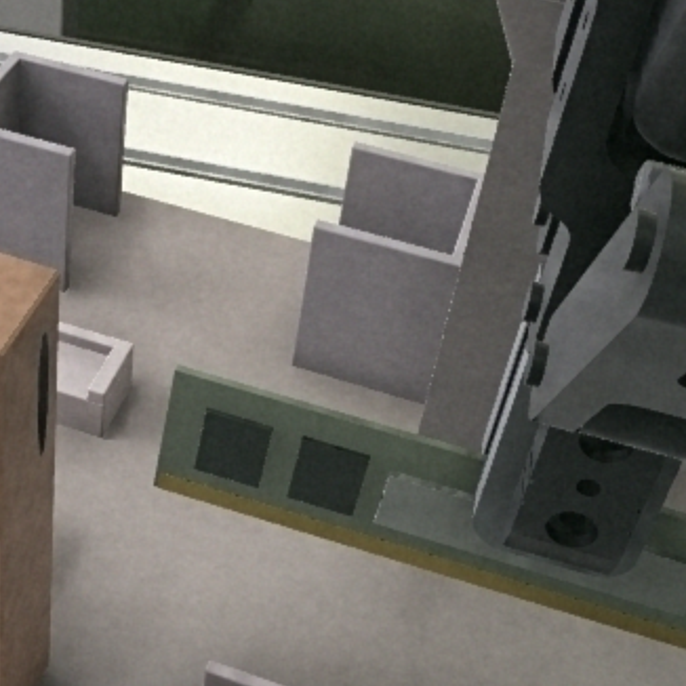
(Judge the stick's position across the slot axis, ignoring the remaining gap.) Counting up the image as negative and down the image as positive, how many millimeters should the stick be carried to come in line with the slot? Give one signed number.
+1.1 mm

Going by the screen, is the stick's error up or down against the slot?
The error is up on the screen.

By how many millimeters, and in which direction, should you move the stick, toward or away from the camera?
3.6 mm away from the camera

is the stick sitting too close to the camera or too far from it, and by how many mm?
too close to the camera, 3.6 mm

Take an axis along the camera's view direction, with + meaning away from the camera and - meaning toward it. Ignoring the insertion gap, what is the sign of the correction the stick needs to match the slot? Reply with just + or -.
+

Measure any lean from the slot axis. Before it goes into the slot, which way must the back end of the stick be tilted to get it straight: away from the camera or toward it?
The back end must be tilted 6° toward the camera.
